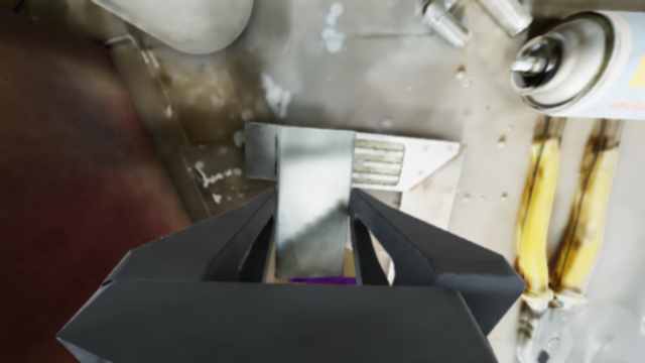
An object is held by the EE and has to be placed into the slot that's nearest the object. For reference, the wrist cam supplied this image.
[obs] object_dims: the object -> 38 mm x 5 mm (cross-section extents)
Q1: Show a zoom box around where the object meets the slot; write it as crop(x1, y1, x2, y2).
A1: crop(210, 100, 440, 330)
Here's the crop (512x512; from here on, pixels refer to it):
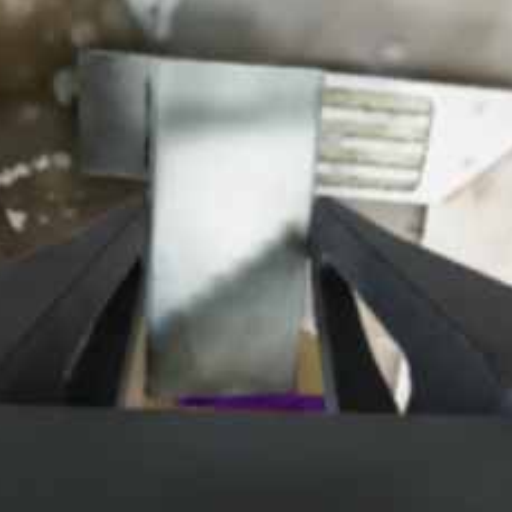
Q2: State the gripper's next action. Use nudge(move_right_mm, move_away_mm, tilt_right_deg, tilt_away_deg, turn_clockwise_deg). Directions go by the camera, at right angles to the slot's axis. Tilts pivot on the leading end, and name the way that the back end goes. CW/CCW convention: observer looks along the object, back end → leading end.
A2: nudge(10.5, -2.9, 0, 1, 6)
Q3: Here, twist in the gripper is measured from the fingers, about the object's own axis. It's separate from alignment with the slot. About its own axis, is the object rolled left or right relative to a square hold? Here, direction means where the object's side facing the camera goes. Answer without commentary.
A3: right
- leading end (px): [221, 390]
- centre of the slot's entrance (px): [263, 401]
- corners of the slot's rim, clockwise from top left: [184, 390], [340, 396], [344, 412], [181, 406]
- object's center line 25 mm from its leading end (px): [226, 298]
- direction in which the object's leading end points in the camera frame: [-0.06, 0.97, 0.22]
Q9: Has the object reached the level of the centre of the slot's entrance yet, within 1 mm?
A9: yes
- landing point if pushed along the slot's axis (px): [221, 391]
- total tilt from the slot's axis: 0.9°
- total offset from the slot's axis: 10.9 mm
